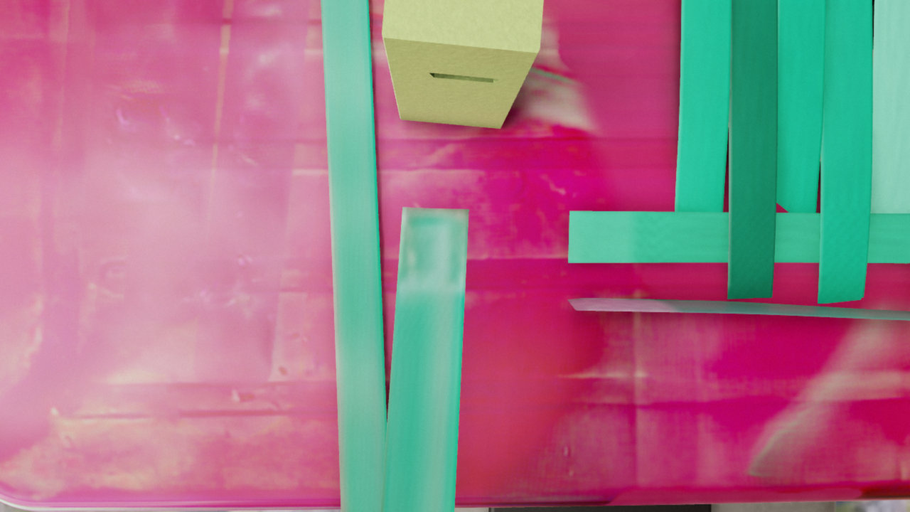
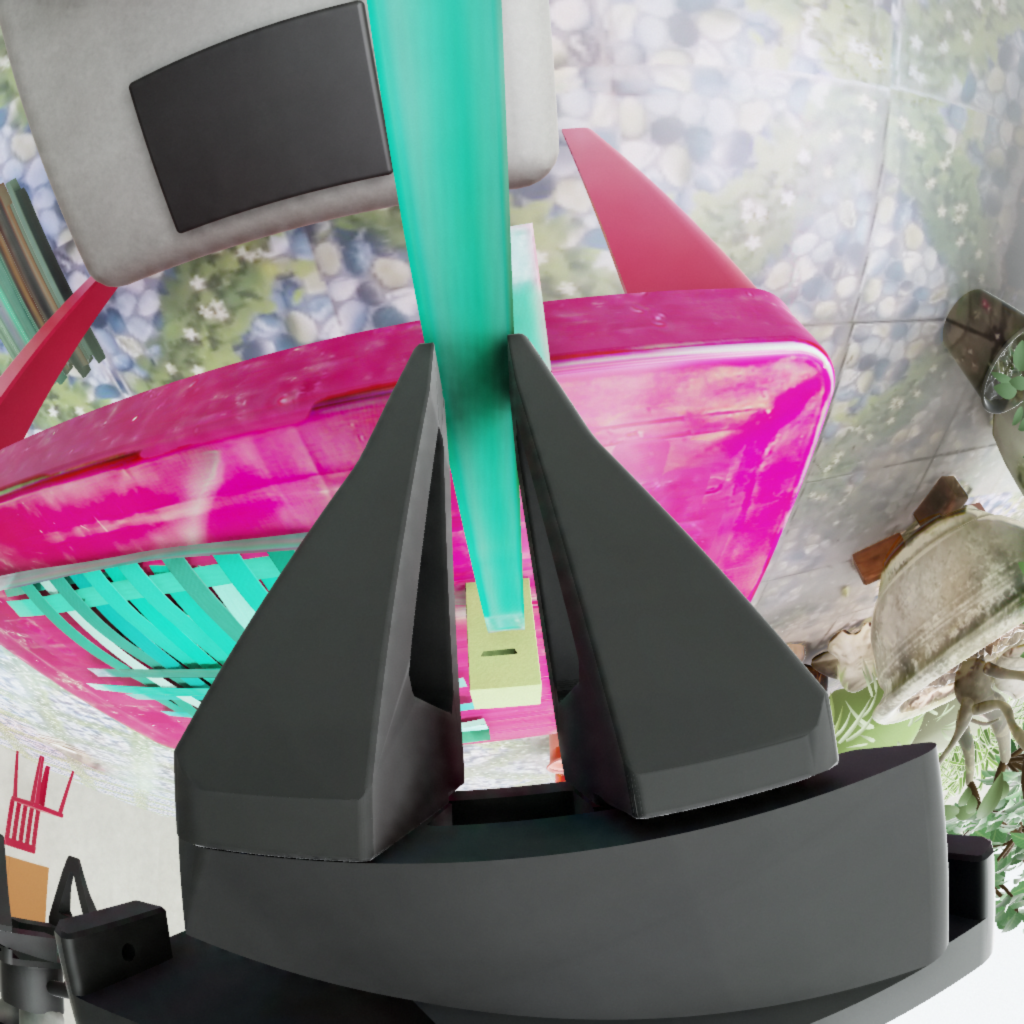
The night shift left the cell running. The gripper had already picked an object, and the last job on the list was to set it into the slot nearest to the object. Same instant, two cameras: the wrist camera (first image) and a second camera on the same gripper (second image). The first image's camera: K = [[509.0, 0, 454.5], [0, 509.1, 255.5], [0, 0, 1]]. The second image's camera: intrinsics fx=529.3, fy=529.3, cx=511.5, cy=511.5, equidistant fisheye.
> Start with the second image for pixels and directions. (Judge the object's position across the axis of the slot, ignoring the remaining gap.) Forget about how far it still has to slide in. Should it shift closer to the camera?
No
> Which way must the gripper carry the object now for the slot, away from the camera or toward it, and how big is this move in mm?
Away from the camera, 6 mm.
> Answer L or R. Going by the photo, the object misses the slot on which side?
R
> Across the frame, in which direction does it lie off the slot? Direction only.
right
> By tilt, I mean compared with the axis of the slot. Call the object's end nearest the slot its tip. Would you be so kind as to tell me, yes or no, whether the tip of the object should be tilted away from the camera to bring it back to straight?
No
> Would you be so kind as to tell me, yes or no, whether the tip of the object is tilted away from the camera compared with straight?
Yes
